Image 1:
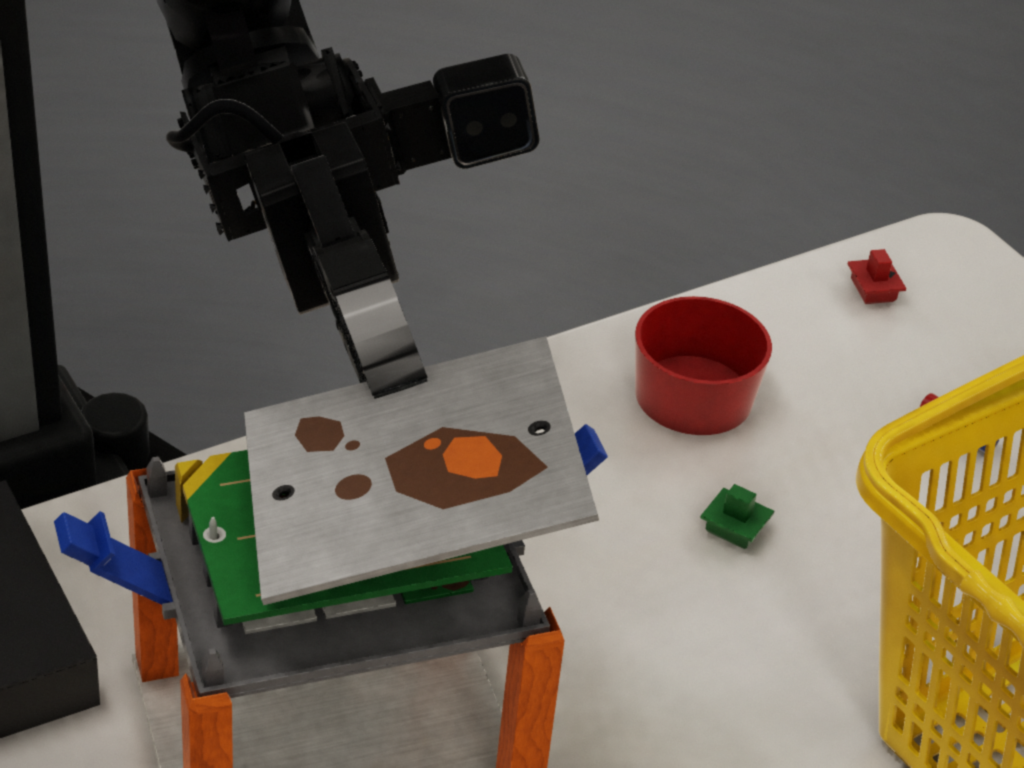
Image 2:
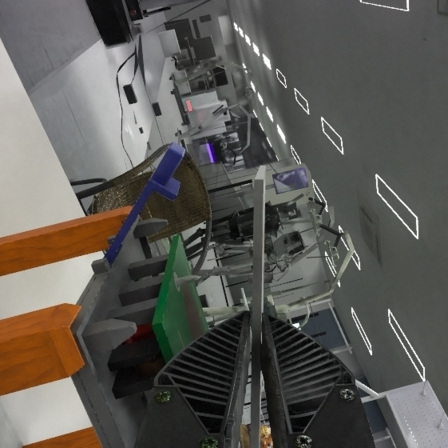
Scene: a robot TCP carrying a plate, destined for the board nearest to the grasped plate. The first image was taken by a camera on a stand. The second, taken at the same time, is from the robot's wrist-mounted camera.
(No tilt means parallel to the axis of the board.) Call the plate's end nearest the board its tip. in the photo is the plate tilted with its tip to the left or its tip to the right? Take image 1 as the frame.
right
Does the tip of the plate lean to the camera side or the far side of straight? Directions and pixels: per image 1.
It leans to the camera side, by 2.6°.
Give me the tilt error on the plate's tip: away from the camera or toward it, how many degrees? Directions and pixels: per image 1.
Toward the camera, 2.6°
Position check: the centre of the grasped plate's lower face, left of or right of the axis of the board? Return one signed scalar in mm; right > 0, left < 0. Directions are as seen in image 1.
30.6
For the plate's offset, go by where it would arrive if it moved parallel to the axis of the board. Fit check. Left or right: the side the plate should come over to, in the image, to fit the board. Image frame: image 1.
Left
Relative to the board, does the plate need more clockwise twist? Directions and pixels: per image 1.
No.
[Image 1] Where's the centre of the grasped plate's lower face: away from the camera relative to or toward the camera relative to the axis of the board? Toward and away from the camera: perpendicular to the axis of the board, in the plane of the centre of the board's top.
Toward
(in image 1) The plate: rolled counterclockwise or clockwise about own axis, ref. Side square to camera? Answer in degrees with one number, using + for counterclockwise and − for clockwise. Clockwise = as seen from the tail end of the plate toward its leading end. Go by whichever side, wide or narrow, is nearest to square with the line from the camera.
-3.6
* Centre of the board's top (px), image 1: (341, 512)
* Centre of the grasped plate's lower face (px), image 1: (413, 466)
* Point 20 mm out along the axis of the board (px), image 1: (342, 480)
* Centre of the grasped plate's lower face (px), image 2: (255, 301)
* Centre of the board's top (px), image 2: (207, 376)
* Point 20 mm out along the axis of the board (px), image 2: (244, 365)
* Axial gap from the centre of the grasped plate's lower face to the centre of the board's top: 34.1 mm
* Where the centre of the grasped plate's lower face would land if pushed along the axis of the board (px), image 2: (194, 318)
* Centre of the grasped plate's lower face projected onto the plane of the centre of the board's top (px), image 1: (409, 523)
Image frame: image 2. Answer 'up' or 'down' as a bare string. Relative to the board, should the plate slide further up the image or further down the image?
down
